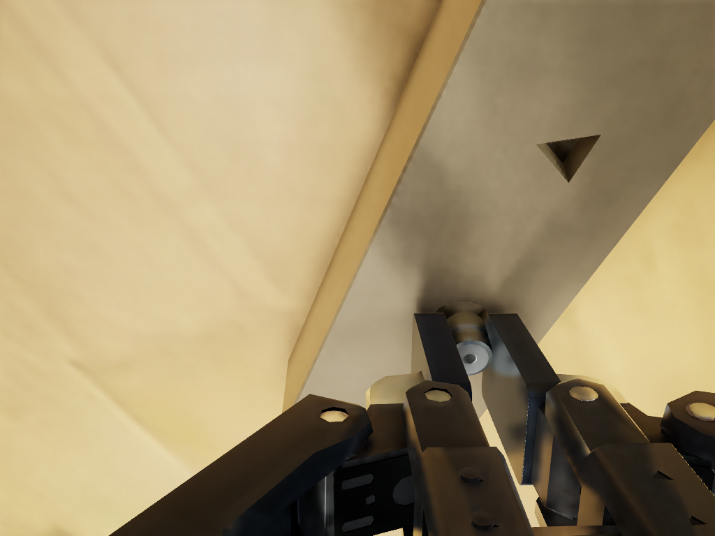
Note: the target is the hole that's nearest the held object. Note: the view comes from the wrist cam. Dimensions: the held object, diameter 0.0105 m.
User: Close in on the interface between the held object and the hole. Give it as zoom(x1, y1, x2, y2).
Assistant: zoom(390, 270, 510, 390)
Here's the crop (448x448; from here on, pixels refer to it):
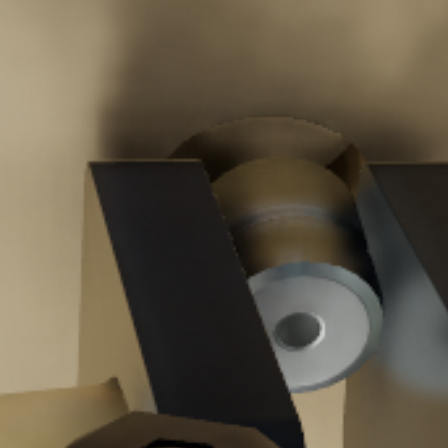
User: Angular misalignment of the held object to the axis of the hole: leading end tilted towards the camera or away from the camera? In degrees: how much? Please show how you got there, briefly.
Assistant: If it were straight, the held object would be seen about 49° from end-on
It's seen about 37° from end-on
Its tail end leans 49 - 37 = 12° towards the camera, so its leading end points away from the camera
Final answer: away, 12°
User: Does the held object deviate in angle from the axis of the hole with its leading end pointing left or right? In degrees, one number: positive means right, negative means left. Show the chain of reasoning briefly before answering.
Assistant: Leading end at (273, 222)
10 mm back along its center line: (297, 322)
If it were straight, that would be at (286, 347)
The difference has a component of 13.2 px right
At about 16.92 px/mm, that's 13.2 / 16.92 = 0.8 mm
Its tail end leans asin(0.8 / 10) = 5° that way, so its leading end points left
Final answer: -5
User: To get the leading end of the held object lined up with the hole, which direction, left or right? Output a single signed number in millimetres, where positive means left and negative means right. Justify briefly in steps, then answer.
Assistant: Leading end at (273, 222), hole at (261, 192)
Gap along the axis ≈ 2.8 mm
Pushed straight in, it lands at (269, 189)
Its miss has a component of 8.2 px right
Scale that way ≈ 15.93 px/mm
Offset = 8.2 / 15.93 = 0.5 mm
Final answer: 0.5
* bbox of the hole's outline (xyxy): [151, 116, 371, 263]
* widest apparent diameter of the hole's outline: 220 px
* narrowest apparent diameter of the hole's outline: 145 px
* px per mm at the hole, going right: 15.9
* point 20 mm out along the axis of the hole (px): (288, 446)
